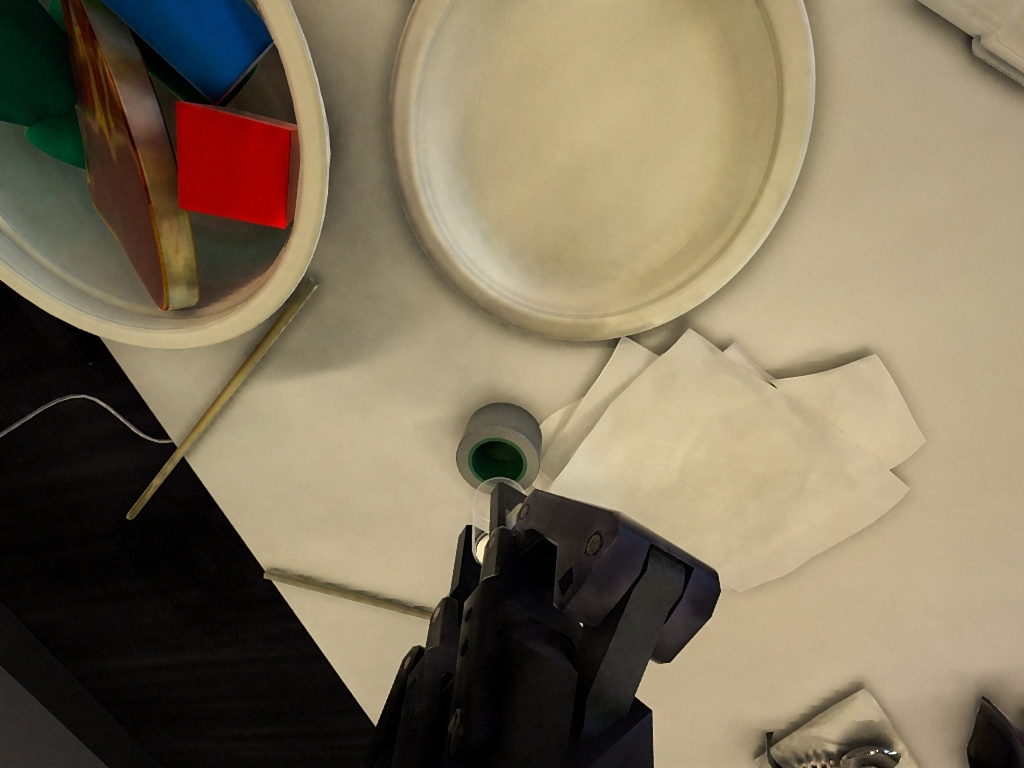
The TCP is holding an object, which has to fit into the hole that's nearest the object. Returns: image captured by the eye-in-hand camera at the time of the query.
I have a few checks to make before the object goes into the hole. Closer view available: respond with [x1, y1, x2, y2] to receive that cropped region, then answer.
[440, 420, 570, 550]
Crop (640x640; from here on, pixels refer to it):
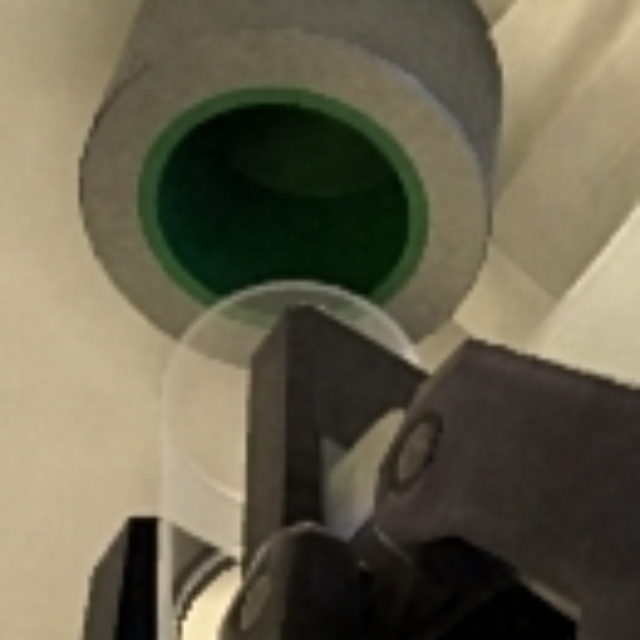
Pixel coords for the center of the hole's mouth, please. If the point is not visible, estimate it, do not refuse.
(282, 212)
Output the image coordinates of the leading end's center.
(293, 398)
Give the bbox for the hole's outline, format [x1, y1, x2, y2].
[155, 103, 409, 316]
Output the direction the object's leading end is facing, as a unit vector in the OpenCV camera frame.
[-0.02, -0.31, 0.95]
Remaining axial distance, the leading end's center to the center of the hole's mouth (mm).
21.6 mm
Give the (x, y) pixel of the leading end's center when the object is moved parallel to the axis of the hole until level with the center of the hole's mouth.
(323, 256)
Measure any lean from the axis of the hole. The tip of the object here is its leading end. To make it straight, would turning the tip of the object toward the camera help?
Yes
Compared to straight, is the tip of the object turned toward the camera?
No
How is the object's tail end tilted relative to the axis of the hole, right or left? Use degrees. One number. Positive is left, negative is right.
-6
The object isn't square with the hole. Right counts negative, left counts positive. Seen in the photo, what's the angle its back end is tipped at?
-6°
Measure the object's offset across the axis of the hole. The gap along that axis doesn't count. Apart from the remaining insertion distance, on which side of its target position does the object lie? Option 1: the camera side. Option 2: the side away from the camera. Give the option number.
2
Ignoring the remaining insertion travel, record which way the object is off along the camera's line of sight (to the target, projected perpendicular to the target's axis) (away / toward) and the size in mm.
Away, 4.1 mm
